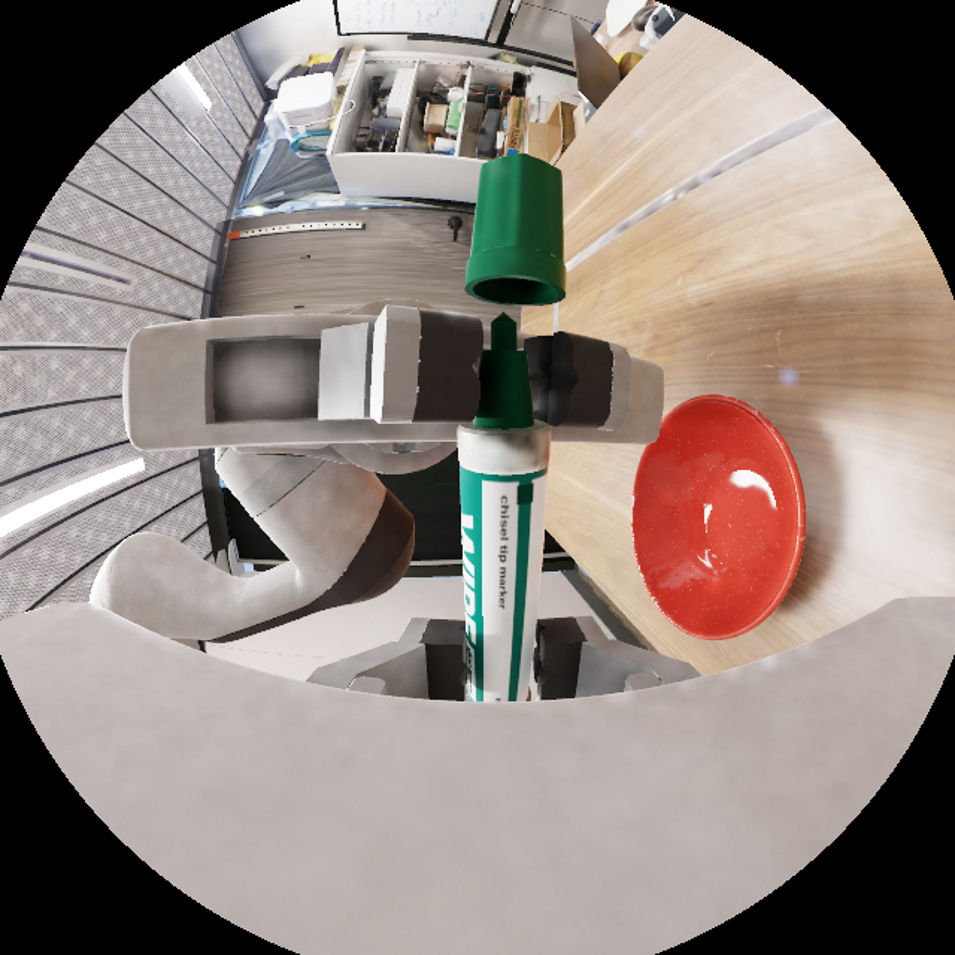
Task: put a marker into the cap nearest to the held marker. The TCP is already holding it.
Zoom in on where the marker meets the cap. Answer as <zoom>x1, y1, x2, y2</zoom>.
<zoom>380, 250, 640, 510</zoom>
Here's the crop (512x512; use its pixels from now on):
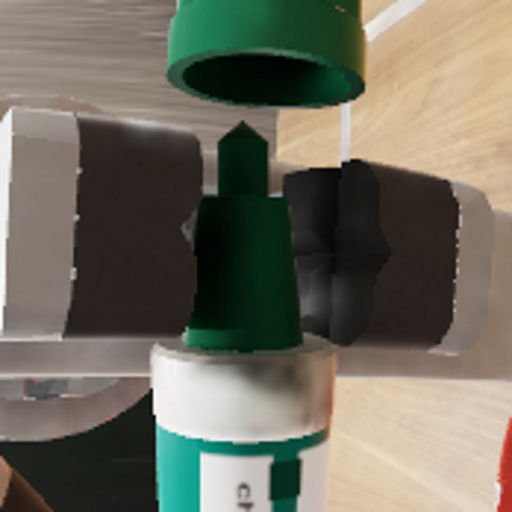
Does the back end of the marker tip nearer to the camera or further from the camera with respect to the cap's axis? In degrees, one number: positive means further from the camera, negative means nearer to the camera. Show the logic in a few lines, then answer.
If it were straight, the marker would be seen about 75° from end-on
It's seen about 81° from end-on
Its back end leans 81 - 75 = 6° further from the camera, so its leading end points nearer to the camera
Final answer: 6
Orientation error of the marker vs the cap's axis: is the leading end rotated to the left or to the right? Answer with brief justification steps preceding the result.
Leading end at (242, 120)
30 mm back along its center line: (243, 445)
If it were straight, that would be at (220, 454)
The difference has a component of 22.1 px to the right
At about 10.82 px/mm, that's 22.1 / 10.82 = 2.0 mm
Its back end leans asin(2.0 / 30) = 4° that way, so its leading end points to the left
Final answer: left
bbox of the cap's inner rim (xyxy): [181, 53, 350, 106]
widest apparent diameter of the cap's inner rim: 168 px
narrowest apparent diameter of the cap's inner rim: 51 px
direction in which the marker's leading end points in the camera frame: [-0.02, -0.95, -0.32]
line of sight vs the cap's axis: 72°
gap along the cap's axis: 3.8 mm
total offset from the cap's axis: 1.9 mm
